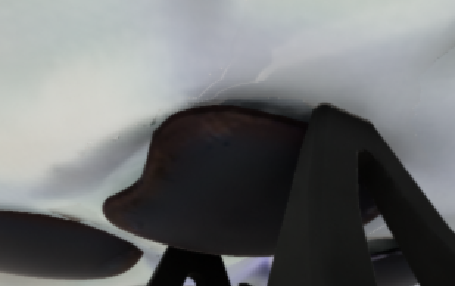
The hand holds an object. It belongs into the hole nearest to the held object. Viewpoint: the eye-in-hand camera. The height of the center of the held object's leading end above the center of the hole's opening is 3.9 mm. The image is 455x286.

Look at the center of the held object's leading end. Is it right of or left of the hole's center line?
Left
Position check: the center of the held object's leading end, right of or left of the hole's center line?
Left
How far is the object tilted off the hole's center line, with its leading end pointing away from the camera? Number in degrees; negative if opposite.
0
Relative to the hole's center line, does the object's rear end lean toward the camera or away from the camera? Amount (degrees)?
0 degrees
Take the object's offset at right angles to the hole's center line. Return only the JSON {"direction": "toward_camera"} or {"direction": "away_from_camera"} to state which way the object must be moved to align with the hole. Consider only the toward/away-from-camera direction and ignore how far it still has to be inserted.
{"direction": "away_from_camera"}
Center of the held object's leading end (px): (249, 197)
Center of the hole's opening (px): (261, 198)
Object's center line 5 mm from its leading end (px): (250, 213)
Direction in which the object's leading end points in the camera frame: [-0.05, -0.82, 0.57]
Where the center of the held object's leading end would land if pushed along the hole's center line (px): (249, 185)
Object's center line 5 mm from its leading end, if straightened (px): (249, 213)
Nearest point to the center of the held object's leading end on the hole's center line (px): (261, 210)
